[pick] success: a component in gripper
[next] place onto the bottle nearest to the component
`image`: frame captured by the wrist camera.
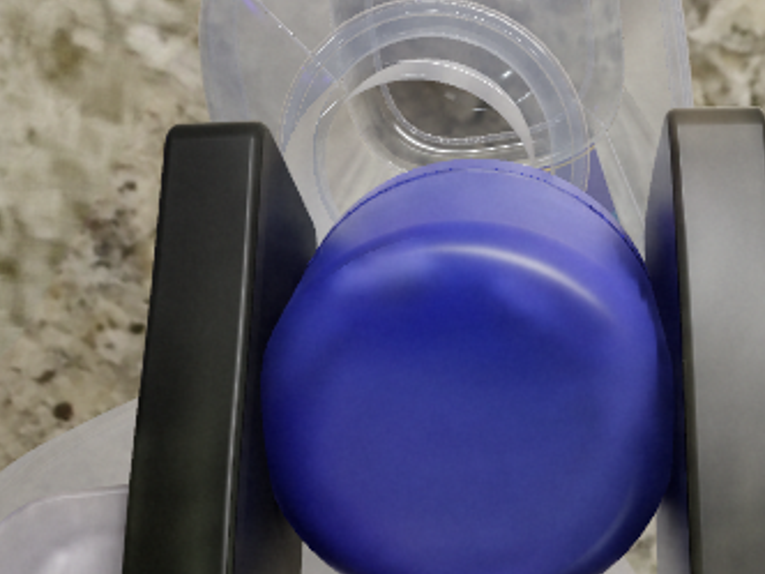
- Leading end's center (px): [477, 336]
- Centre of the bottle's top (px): [417, 200]
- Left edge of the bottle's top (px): [278, 170]
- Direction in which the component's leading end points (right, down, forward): [0.06, -0.35, 0.93]
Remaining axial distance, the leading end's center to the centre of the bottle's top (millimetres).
Unclear when looking along the axis: probably 7 to 18 mm. A side view would help.
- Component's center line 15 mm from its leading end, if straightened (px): [470, 403]
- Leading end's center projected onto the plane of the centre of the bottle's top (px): [480, 307]
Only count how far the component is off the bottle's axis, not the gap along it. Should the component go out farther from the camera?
No
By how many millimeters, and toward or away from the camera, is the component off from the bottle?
8.6 mm away from the camera.
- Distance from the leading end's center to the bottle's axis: 11.6 mm
